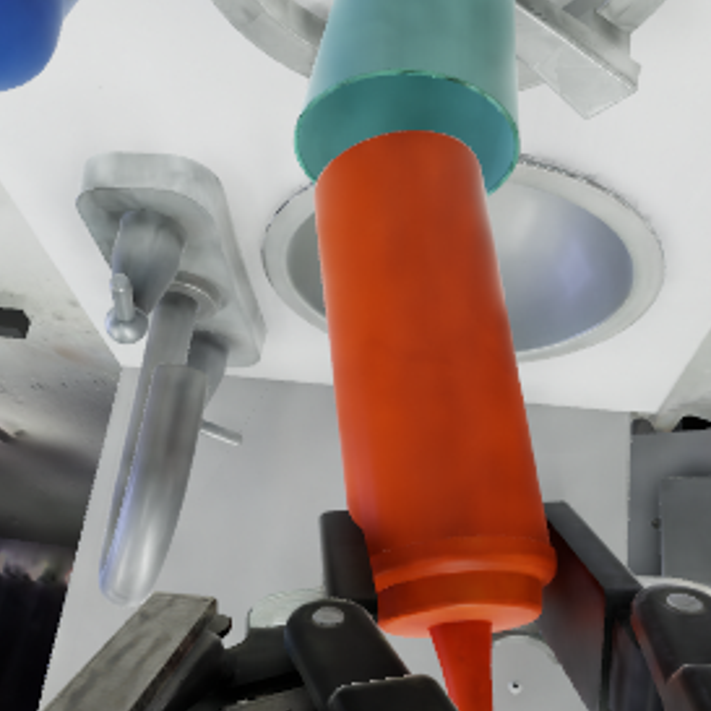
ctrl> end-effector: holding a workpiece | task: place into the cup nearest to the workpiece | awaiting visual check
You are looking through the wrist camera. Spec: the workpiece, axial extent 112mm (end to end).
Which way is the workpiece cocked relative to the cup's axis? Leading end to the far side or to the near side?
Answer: far side
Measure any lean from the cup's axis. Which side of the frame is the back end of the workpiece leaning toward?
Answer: Right
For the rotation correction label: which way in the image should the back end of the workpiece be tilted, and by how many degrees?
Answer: Left, 13°
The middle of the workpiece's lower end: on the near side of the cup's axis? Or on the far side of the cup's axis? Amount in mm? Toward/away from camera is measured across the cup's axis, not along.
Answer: near side, 2.9 mm
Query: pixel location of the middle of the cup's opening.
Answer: x=403, y=151
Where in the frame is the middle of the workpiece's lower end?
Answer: x=395, y=185
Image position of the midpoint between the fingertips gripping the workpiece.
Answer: x=440, y=553
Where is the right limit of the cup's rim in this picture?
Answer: x=512, y=161
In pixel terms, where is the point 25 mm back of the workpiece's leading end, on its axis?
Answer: x=410, y=286
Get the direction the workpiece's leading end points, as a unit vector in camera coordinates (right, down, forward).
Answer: [-0.04, -0.92, 0.40]
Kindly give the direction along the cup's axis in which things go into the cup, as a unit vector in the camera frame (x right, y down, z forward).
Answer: [0.18, -0.93, 0.33]
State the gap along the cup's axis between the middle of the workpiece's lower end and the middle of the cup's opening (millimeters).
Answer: 11.0 mm
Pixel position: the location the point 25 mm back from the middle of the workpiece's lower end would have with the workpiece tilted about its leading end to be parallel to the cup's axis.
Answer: x=381, y=288
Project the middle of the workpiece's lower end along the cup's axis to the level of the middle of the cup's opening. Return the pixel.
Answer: x=401, y=142
